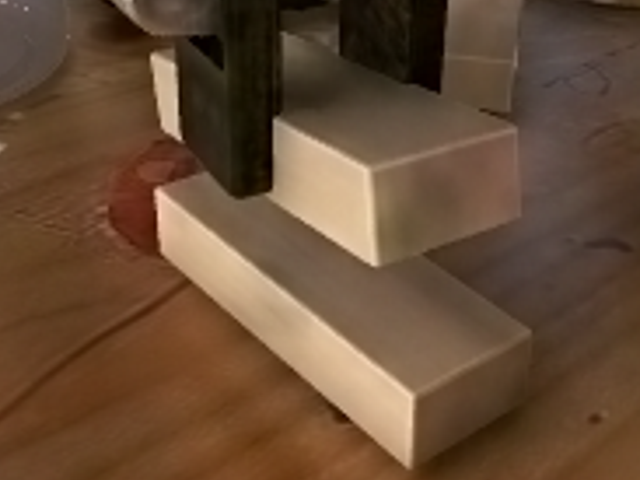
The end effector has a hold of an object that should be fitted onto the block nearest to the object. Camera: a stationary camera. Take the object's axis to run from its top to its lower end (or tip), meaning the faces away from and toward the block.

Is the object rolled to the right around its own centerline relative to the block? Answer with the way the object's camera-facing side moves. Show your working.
Across its lower end, its midline runs from (251, 190) to (388, 152)
Matched to the block, that would run from (255, 192) to (384, 150)
So it's rolled about 6° to the left
So: No
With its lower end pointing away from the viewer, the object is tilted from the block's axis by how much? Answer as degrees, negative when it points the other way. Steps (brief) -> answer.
If it were straight, the object would be seen about 61° from end-on
It's seen about 69° from end-on
Its top leans 69 - 61 = 8° away from the viewer, so its lower end points toward the viewer
So: -8
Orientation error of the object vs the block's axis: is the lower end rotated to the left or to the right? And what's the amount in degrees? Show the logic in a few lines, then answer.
Lower end at (323, 170)
10 mm back along its center line: (317, 112)
If it were straight, that would be at (323, 115)
The difference has a component of 5.7 px to the left
At about 6.52 px/mm, that's 5.7 / 6.52 = 0.9 mm
Its top leans asin(0.9 / 10) = 5° that way, so its lower end points to the right
So: 5° right
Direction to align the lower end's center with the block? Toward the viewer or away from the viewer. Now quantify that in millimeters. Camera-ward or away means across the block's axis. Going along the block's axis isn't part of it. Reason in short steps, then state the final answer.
Lower end at (323, 170), block at (331, 253)
Gap along the axis ≈ 16.9 mm
Pushed straight on, it lands at (323, 257)
Its miss has a component of 3.6 px toward the viewer
Scale that way ≈ 3.26 px/mm
Offset = 3.6 / 3.26 = 1.1 mm
So: 1.1 mm away
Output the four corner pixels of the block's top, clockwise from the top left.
(150, 186), (274, 148), (536, 329), (410, 398)
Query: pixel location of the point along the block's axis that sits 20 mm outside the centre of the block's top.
(331, 150)
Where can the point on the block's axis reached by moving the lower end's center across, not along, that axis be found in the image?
(331, 166)
